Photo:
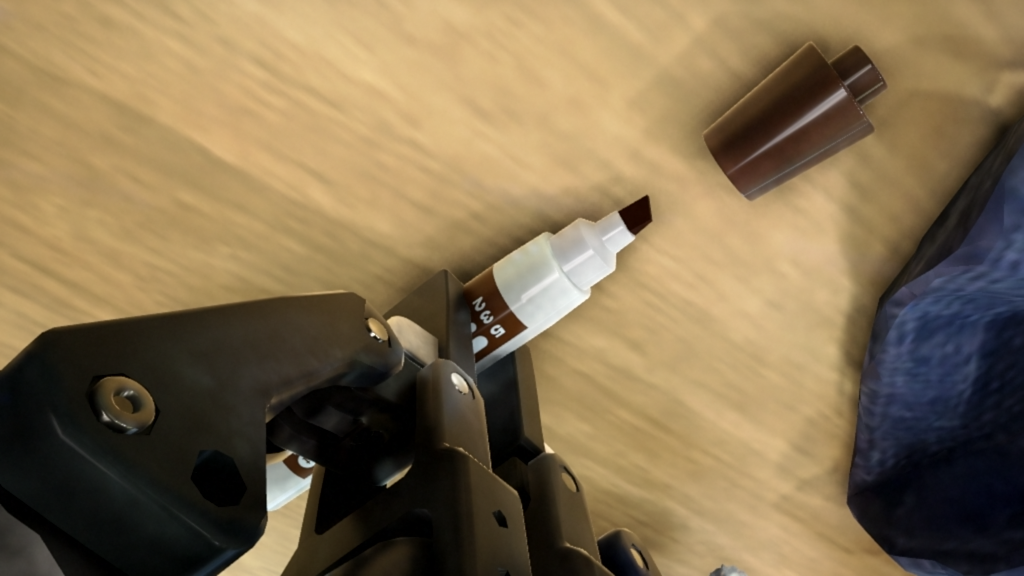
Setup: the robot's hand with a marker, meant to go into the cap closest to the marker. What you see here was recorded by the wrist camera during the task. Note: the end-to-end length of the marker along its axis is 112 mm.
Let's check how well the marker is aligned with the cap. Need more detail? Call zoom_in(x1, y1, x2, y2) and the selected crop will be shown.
zoom_in(480, 50, 800, 370)
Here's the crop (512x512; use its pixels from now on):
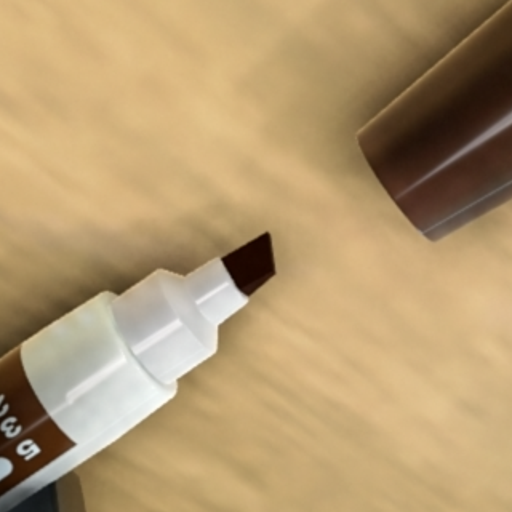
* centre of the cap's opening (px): [395, 188]
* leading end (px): [276, 244]
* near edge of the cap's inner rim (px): [388, 193]
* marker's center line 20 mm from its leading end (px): [142, 336]
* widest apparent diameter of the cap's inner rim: 122 px
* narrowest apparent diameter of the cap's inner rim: 17 px
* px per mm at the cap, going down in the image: 8.8
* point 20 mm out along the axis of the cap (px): [254, 287]
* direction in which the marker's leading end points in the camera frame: [0.78, -0.54, -0.32]
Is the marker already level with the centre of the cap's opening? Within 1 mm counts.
no
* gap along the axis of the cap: 15 mm
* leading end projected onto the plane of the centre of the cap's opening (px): [383, 167]
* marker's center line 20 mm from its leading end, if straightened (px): [148, 335]
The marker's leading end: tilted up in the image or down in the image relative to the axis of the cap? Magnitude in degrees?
down, 1 deg
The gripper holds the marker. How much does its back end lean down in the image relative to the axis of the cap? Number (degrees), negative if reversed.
-1
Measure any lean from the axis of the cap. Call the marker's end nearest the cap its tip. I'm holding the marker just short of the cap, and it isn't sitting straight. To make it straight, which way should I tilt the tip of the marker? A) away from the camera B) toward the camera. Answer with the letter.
B
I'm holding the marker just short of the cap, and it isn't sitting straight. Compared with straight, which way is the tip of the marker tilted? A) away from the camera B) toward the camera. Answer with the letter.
A
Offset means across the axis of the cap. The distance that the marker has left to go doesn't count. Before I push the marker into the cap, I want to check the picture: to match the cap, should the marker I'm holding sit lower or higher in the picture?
lower
